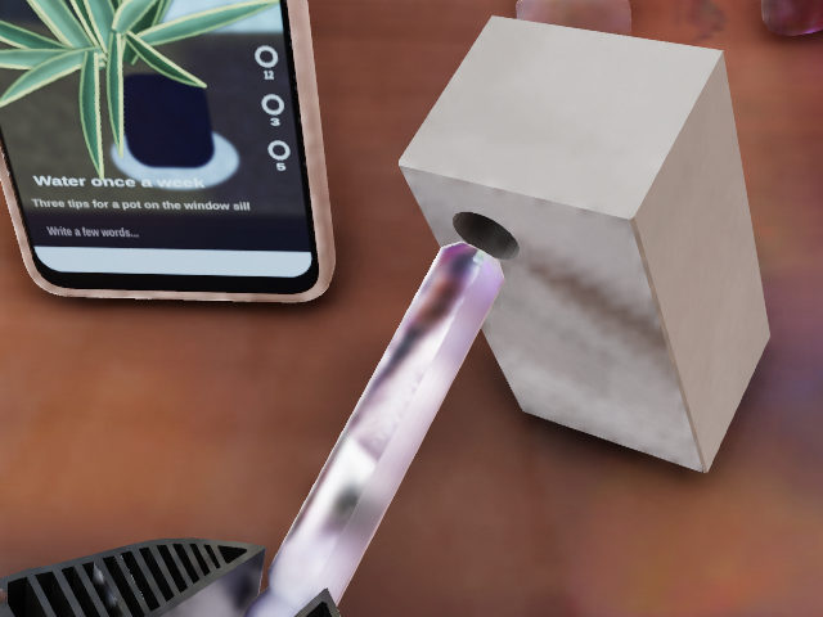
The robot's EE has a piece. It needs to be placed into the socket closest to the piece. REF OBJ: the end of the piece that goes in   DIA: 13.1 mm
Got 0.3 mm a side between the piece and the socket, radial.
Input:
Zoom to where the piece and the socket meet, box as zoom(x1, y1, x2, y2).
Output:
zoom(280, 150, 620, 490)
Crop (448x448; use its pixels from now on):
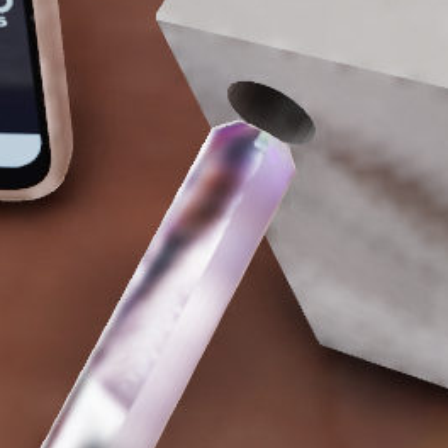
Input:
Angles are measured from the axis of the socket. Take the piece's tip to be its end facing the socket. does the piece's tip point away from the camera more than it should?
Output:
no
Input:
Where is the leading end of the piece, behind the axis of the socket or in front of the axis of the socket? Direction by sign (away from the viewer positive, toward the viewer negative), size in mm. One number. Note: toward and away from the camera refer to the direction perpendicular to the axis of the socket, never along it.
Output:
-1.7
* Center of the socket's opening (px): (271, 113)
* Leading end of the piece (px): (262, 133)
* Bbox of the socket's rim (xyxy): [227, 81, 315, 143]
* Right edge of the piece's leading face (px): (298, 152)
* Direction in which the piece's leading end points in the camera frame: [0.47, -0.88, 0.03]
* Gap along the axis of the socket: 4.3 mm
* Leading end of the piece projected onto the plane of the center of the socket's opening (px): (276, 109)
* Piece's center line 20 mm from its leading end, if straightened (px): (193, 251)
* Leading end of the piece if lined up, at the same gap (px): (257, 136)
